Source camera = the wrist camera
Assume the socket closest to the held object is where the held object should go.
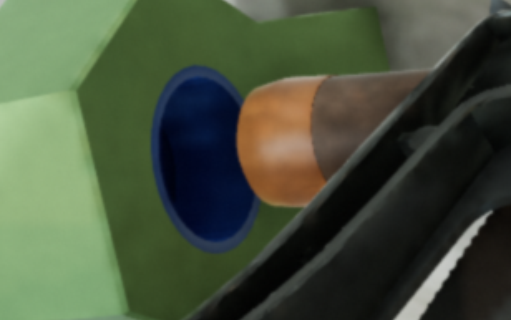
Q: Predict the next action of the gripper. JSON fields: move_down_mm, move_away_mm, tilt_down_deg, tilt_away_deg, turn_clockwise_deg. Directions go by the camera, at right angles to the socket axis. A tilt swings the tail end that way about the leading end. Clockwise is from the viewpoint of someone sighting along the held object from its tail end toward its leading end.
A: {"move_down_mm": 0.4, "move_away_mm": 1.8, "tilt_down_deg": -1, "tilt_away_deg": 0, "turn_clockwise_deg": 0}
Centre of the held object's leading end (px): [257, 147]
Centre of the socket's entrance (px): [210, 158]
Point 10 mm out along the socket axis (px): [286, 147]
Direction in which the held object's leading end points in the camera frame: [-0.86, 0.12, 0.50]
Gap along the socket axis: 0.76 cm
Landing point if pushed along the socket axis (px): [199, 156]
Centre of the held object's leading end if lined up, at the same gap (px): [267, 150]
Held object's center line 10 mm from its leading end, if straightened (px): [338, 135]
